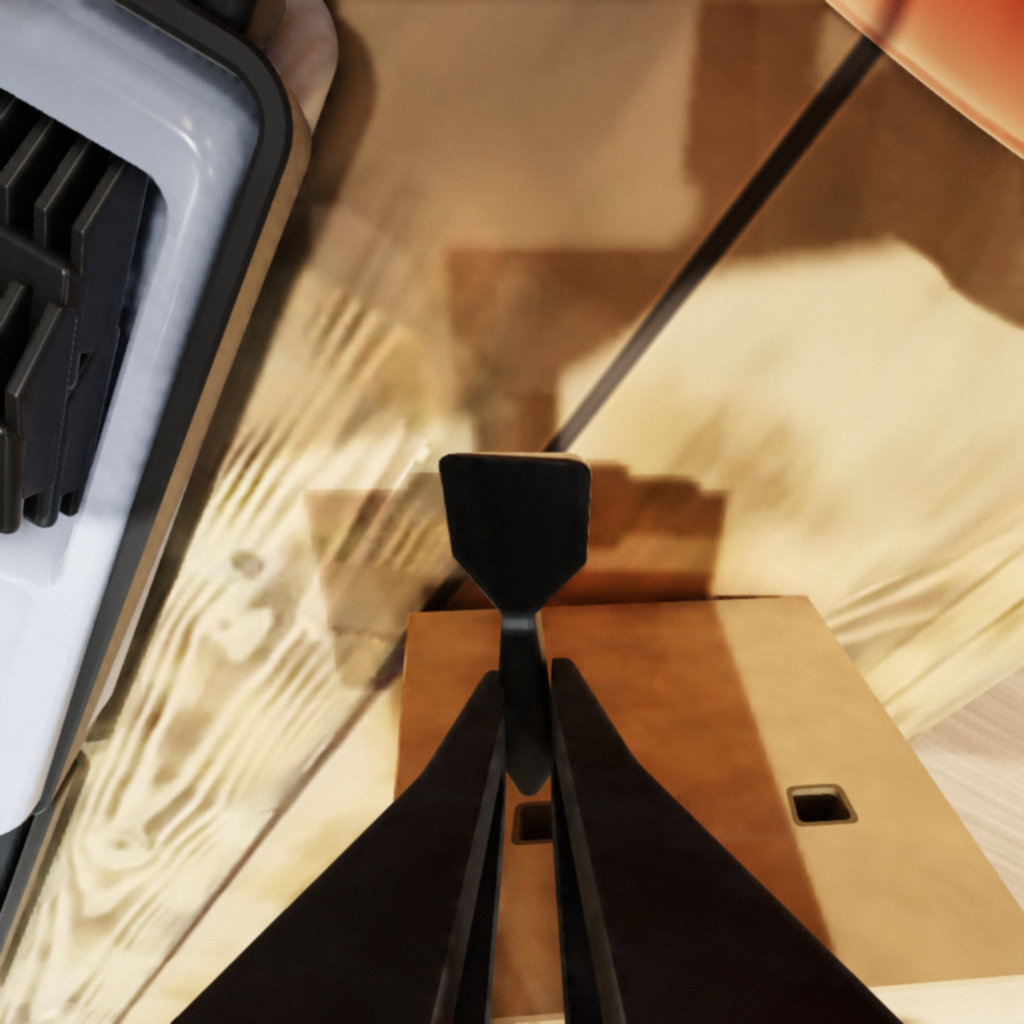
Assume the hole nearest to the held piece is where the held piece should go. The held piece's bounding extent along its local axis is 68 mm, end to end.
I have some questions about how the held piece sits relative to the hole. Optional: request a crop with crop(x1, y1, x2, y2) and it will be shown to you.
crop(340, 690, 630, 980)
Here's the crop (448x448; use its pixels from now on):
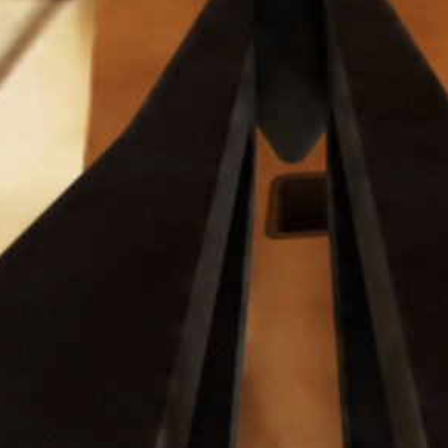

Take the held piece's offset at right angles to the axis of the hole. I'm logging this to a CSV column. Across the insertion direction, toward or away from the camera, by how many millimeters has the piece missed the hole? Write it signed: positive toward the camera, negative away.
4.3

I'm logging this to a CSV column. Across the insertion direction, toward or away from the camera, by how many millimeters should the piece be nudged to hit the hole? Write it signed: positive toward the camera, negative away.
-4.3

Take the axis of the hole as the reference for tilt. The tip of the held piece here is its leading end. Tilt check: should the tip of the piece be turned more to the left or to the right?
left

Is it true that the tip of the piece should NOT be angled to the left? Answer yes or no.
no

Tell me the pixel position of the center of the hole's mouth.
(314, 203)

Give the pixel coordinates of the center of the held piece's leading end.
(295, 150)

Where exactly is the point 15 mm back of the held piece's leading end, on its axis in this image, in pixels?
(291, 62)

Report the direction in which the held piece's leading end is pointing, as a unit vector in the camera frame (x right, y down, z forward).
[0.05, 0.84, 0.54]

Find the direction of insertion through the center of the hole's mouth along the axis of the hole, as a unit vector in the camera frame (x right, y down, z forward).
[-0.01, 0.84, 0.54]

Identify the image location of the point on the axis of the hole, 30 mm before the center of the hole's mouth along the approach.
(324, 39)

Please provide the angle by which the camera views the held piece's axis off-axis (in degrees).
35

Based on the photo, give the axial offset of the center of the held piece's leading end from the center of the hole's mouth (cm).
1.62

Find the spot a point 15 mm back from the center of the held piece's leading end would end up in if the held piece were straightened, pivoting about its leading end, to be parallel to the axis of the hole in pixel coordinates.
(299, 61)

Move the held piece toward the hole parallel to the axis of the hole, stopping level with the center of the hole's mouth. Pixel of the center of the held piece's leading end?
(292, 233)
